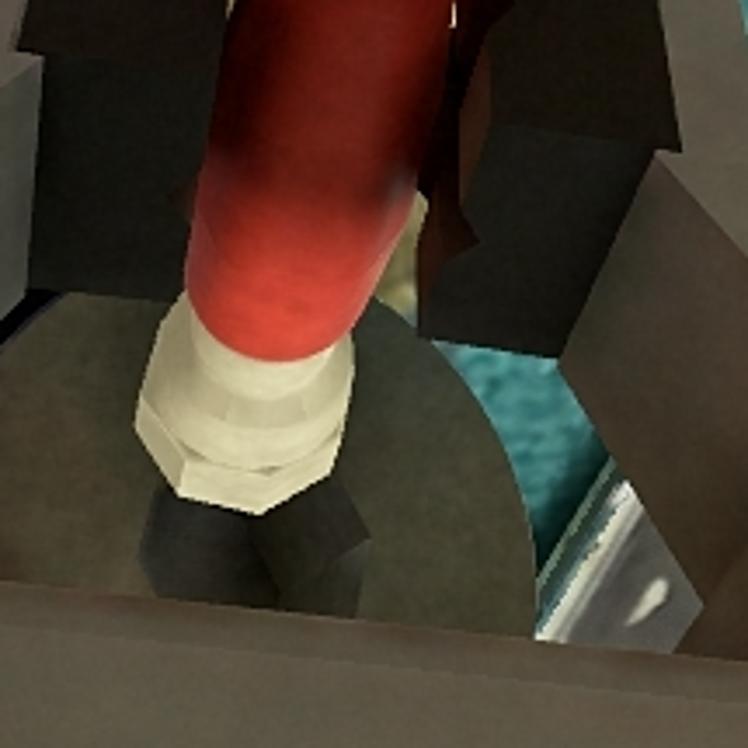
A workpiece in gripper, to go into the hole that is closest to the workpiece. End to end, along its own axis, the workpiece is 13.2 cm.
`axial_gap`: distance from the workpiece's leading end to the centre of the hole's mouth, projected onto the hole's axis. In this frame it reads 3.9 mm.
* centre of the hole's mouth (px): (258, 546)
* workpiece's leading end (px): (239, 419)
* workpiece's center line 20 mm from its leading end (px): (276, 276)
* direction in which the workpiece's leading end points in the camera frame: [-0.20, 0.64, 0.74]
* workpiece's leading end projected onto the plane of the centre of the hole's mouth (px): (221, 434)
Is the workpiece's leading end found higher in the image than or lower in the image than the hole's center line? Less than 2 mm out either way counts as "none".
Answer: higher
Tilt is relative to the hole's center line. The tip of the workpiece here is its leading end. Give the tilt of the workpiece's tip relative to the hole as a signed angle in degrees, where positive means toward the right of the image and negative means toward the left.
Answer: +14.0°
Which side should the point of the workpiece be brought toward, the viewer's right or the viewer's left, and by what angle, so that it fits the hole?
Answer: The viewer's left, 14.0°
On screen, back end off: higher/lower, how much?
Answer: Higher, 8.5°
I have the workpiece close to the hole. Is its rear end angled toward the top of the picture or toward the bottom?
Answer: Top
